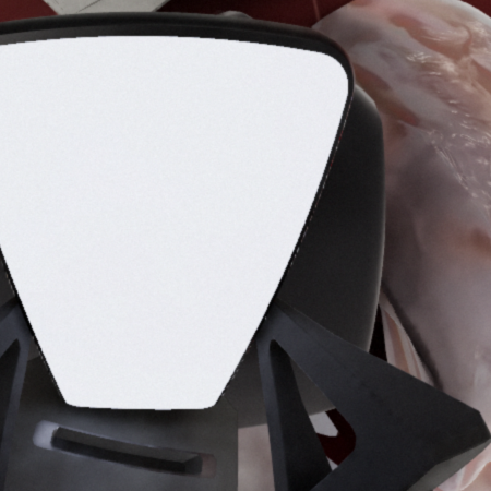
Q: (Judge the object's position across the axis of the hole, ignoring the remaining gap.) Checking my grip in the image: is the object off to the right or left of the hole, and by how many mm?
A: Right, 2.2 mm

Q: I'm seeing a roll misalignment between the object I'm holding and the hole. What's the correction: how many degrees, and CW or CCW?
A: 6° CW

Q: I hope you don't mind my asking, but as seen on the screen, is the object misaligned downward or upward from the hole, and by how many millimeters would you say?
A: Upward, 24.6 mm

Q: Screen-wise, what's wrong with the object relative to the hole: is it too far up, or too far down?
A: It's too far up on the screen.

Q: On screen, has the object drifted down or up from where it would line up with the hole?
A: Up

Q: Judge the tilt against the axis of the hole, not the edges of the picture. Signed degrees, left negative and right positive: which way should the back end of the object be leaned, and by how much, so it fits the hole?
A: +18°

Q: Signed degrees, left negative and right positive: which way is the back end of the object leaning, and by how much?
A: -18°

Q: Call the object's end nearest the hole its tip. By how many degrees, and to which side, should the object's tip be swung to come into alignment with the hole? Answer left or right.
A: 18 degrees, left
